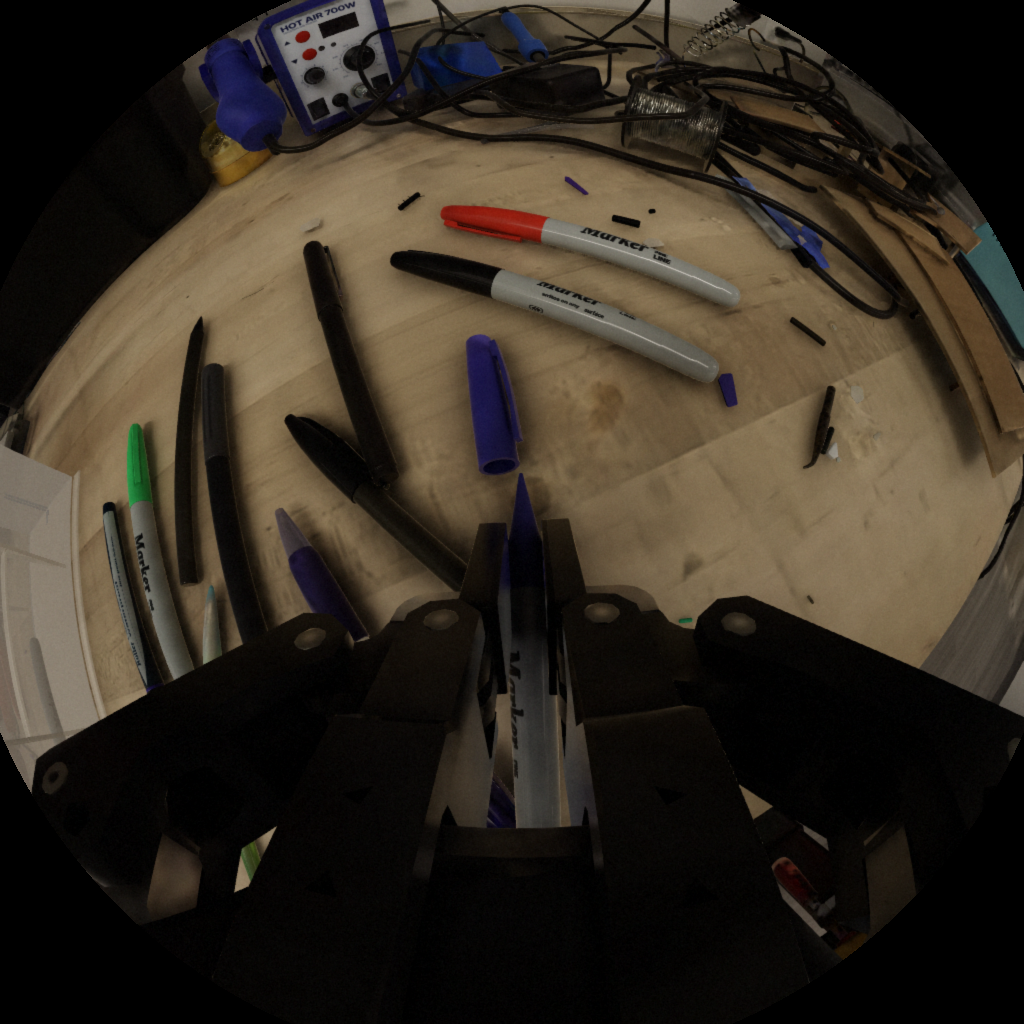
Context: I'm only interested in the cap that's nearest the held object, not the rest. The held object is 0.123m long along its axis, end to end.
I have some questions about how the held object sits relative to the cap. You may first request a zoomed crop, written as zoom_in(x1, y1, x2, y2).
zoom_in(450, 420, 600, 570)
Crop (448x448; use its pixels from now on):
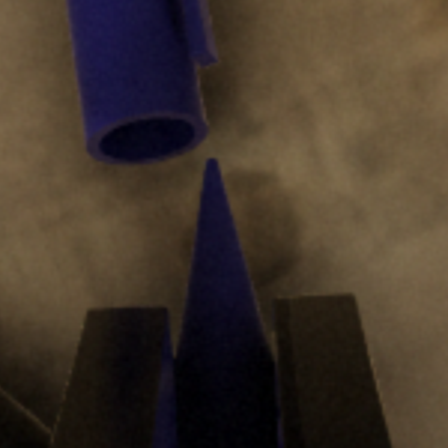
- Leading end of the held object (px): [211, 159]
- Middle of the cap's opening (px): [147, 139]
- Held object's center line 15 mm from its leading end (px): [220, 314]
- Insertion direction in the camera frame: [-0.16, -0.94, 0.30]
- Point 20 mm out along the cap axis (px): [181, 341]
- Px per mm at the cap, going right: 10.5
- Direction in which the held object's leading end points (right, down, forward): [-0.04, -0.93, 0.37]
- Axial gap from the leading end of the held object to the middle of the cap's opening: 5 mm
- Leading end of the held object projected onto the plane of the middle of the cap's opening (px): [203, 115]
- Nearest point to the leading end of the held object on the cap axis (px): [154, 183]

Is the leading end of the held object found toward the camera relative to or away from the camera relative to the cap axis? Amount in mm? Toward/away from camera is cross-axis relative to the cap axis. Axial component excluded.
Toward, 3 mm

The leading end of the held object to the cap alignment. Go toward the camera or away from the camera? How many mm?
Away, 3 mm

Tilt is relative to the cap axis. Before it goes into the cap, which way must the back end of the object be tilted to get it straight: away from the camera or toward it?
The back end must be tilted 5° away from the camera.

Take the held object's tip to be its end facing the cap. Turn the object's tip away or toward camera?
toward

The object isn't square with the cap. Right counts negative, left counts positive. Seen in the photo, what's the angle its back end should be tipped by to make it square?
-7°

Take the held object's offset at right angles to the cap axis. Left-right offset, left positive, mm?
-6 mm
